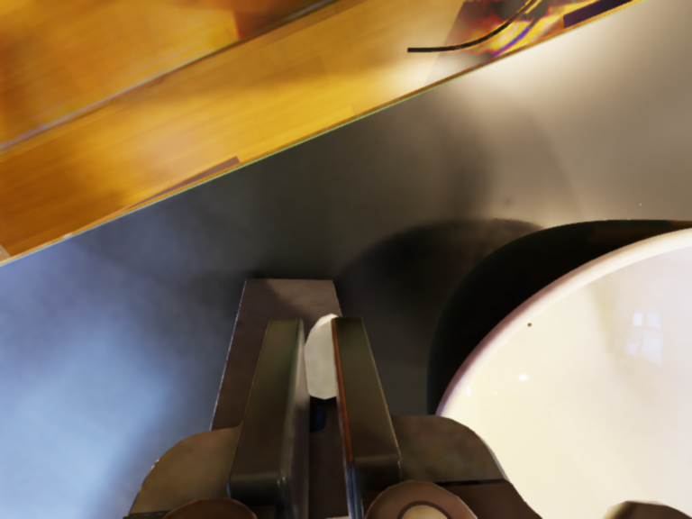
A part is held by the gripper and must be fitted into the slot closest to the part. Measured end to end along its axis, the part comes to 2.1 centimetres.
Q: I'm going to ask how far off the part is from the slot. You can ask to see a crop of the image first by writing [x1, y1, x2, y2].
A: [200, 260, 410, 470]
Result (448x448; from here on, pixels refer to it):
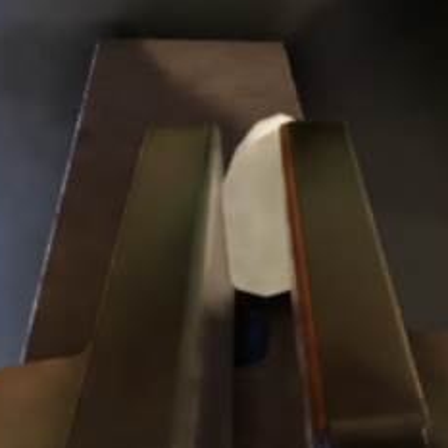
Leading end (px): (266, 294)
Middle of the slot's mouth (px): (191, 338)
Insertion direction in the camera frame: [-0.10, 0.92, 0.39]
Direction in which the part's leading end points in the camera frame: [-0.09, 0.96, 0.27]
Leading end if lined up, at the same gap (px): (193, 317)
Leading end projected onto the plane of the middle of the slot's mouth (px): (264, 314)

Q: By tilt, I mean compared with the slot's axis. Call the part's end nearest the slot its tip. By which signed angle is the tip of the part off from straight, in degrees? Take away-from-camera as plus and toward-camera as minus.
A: -7°

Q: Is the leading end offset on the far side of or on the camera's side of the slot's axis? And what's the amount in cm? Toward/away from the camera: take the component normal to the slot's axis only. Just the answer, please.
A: 0.3 cm to the far side

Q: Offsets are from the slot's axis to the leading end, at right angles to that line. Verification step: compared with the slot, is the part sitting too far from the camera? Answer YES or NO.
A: YES
